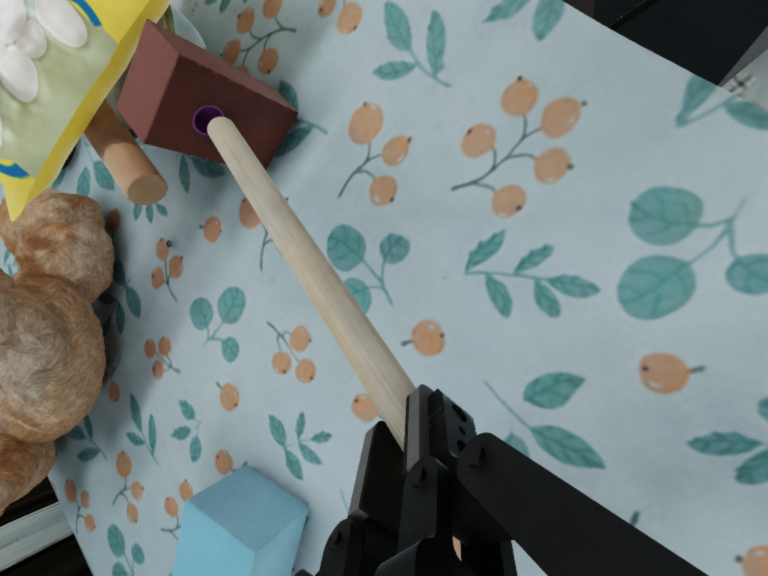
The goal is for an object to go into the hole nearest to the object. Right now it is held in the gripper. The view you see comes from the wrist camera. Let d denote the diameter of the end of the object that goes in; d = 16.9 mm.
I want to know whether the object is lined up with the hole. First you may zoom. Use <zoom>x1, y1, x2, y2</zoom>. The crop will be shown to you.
<zoom>160, 40, 300, 180</zoom>
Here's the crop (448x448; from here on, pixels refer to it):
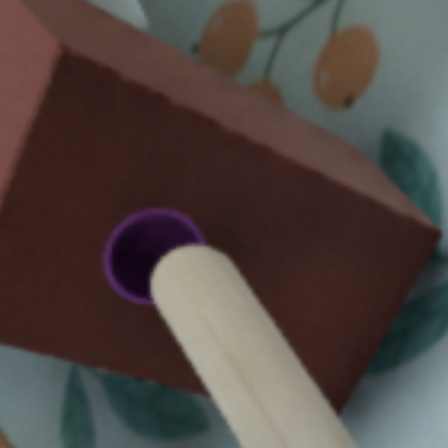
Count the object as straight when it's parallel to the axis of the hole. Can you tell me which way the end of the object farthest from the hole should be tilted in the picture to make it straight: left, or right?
Right
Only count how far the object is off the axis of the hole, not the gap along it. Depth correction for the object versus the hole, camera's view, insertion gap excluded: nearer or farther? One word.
farther
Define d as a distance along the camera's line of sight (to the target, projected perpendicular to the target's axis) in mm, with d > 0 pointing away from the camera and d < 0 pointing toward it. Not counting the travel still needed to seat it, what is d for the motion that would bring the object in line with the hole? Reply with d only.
6.2
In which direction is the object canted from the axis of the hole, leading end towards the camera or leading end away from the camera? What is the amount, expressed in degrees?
9° away
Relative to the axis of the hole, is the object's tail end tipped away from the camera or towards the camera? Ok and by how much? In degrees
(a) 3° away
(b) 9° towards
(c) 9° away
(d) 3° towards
b
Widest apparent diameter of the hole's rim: 92 px
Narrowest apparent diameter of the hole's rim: 83 px
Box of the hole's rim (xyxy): [110, 214, 200, 299]
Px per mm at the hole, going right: 4.9
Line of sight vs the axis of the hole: 40°
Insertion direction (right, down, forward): [-0.64, -0.71, 0.29]
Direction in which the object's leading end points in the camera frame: [-0.54, -0.72, 0.44]
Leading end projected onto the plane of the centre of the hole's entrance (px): [147, 229]
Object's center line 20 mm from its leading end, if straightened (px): [248, 346]
